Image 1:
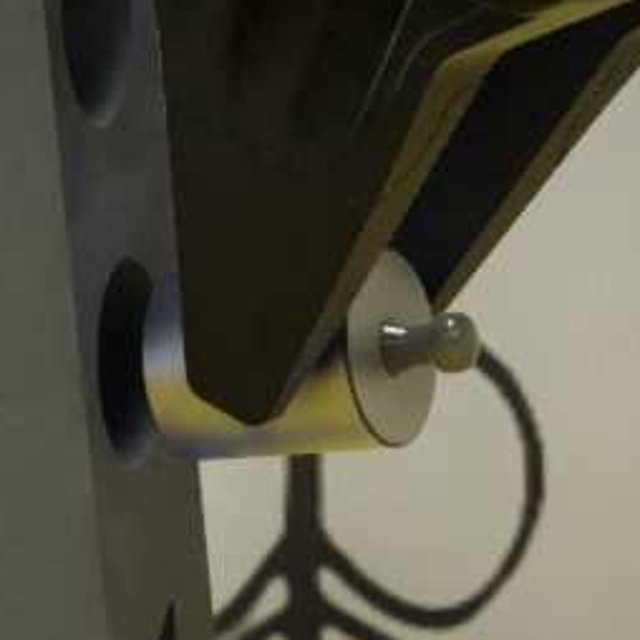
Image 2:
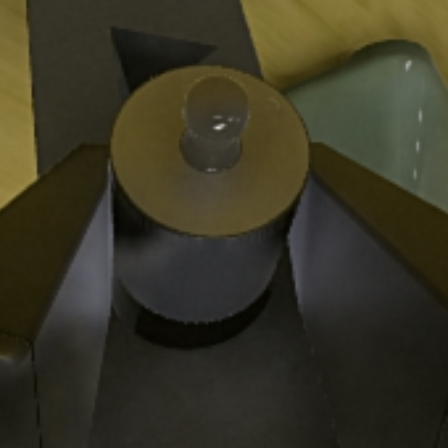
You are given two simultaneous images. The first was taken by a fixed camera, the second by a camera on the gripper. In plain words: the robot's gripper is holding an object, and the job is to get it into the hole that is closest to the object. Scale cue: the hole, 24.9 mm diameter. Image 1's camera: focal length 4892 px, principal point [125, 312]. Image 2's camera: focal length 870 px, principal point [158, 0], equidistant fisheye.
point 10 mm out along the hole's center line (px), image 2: [181, 238]
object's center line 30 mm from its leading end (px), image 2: [213, 131]
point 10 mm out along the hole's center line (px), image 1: [212, 360]
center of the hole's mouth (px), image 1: [131, 362]
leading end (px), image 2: [194, 245]
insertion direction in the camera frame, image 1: [-0.95, 0.02, 0.32]
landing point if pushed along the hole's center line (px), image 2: [201, 269]

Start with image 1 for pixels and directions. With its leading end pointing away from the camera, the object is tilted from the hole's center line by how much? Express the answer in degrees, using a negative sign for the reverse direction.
+11

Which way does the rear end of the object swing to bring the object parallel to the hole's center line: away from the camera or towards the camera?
away

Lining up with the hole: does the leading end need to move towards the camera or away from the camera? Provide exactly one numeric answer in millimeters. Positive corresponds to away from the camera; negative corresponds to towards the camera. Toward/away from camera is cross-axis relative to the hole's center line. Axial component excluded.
+1.5

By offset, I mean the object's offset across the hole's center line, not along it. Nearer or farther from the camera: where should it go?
farther
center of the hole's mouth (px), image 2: [190, 270]
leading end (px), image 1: [189, 363]
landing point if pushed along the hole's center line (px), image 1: [127, 364]
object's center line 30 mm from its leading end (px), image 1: [417, 345]

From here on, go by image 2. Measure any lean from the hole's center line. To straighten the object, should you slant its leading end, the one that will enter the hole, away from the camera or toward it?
toward

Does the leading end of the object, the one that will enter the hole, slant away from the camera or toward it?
away
